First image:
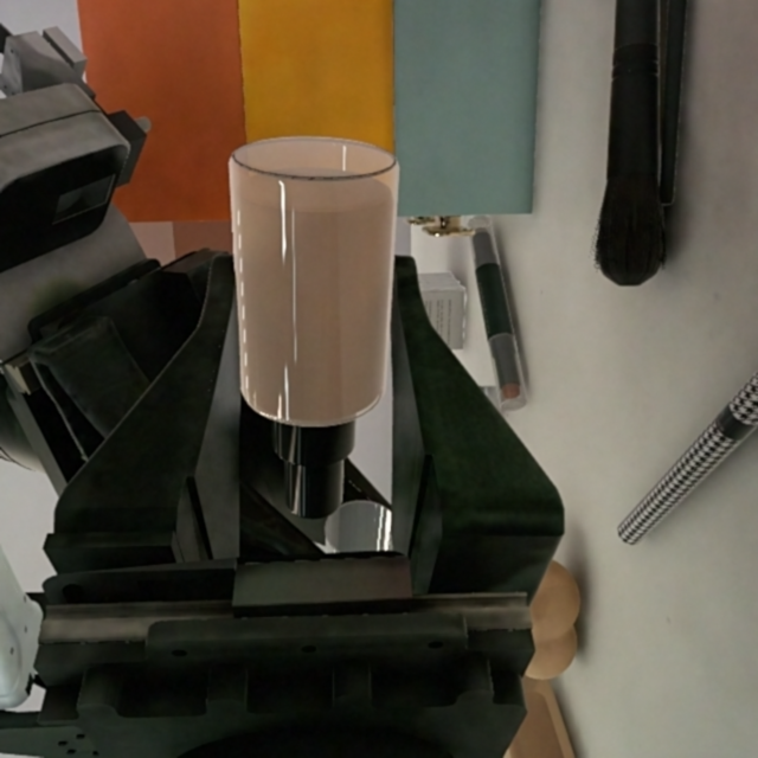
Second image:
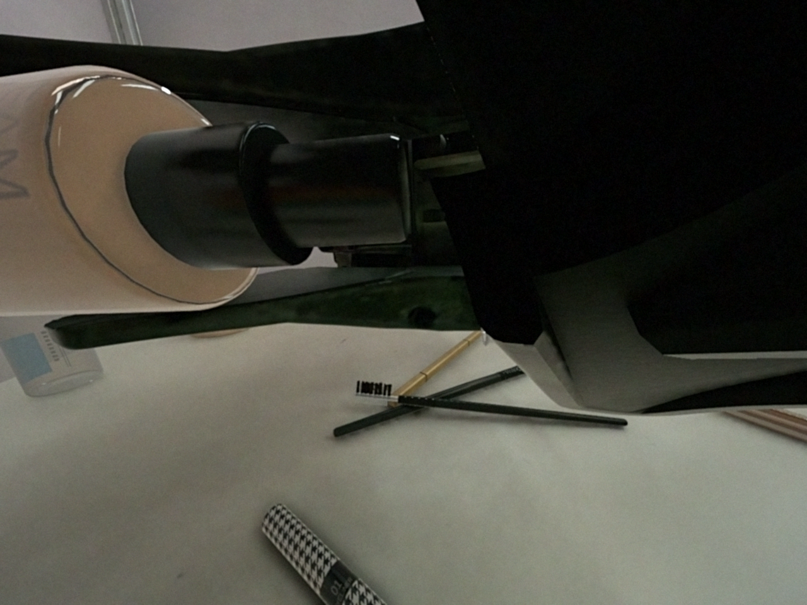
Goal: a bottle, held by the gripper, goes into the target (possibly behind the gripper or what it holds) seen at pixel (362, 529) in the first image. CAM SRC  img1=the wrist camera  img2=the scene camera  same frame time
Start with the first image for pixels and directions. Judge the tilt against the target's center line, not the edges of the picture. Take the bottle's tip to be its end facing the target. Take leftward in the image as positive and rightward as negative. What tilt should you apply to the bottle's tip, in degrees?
2°
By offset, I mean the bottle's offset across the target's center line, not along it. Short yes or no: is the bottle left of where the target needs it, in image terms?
Yes
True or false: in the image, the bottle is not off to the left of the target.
False
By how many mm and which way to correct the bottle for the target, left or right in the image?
14.8 mm right
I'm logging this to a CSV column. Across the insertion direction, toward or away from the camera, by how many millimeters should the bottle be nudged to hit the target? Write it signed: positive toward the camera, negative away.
-1.8
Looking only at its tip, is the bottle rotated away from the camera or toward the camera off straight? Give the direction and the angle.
Toward the camera, 9°
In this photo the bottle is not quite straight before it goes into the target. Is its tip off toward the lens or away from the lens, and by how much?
Toward the lens, 9°
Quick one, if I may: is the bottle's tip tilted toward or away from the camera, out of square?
Toward
